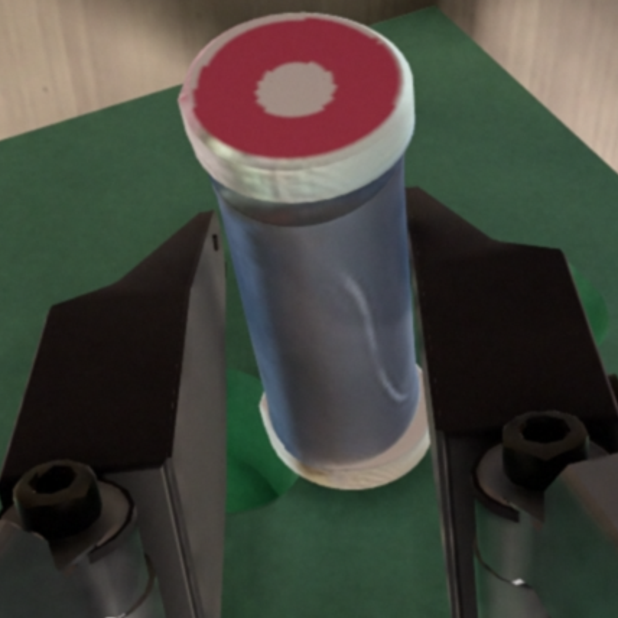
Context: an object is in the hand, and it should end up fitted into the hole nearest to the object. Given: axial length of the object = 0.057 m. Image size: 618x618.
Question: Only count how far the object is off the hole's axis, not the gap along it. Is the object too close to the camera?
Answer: Yes.

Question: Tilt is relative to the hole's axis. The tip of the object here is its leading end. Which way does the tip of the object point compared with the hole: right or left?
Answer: Right

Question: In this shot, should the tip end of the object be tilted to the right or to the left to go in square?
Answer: It should be tilted to the left.

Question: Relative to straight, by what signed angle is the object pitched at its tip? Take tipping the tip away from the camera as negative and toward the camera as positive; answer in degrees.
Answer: -6°

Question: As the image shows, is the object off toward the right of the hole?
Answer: Yes
